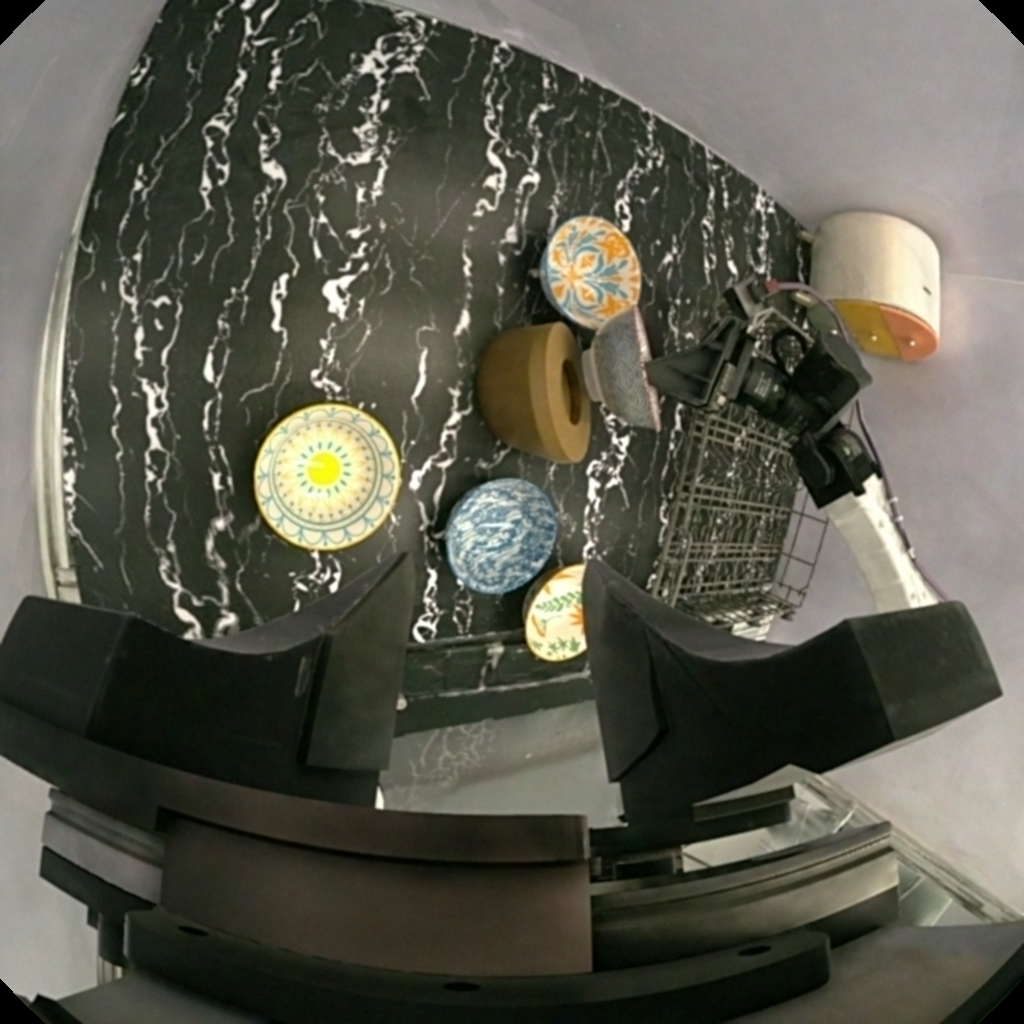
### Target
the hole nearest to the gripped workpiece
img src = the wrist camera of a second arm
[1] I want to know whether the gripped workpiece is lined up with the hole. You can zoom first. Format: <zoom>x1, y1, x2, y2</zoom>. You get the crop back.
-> <zoom>510, 300, 670, 460</zoom>
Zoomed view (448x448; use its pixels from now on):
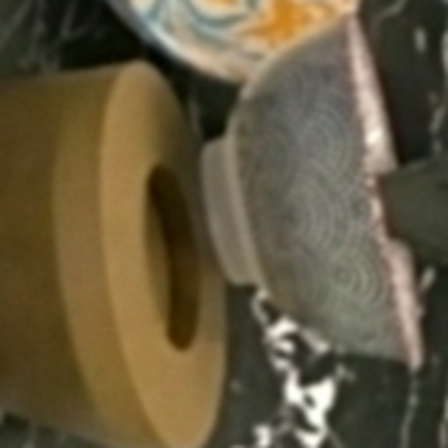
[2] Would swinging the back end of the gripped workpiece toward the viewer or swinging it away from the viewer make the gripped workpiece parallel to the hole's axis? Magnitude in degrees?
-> toward, 3 deg
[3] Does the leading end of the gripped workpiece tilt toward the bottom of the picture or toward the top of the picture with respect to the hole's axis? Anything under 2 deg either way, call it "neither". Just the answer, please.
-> down
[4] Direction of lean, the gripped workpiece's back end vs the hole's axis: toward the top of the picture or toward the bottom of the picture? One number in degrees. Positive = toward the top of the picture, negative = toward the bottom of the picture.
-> 3
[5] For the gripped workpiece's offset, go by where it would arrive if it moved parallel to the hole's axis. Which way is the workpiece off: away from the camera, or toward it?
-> away
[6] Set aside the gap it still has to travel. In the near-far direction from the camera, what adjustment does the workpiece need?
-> Move it nearer the camera.
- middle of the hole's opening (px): [172, 257]
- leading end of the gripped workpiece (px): [220, 213]
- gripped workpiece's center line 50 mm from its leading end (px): [365, 188]
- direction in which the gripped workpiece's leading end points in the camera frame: [-0.92, 0.10, 0.38]
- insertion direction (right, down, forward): [-0.91, 0.03, 0.42]
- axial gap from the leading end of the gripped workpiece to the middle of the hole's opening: 13.9 mm
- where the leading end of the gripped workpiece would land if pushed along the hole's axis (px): [181, 218]
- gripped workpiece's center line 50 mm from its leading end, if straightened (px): [365, 197]
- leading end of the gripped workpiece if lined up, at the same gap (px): [213, 252]
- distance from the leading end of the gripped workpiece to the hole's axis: 21.7 mm
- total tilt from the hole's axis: 4 deg
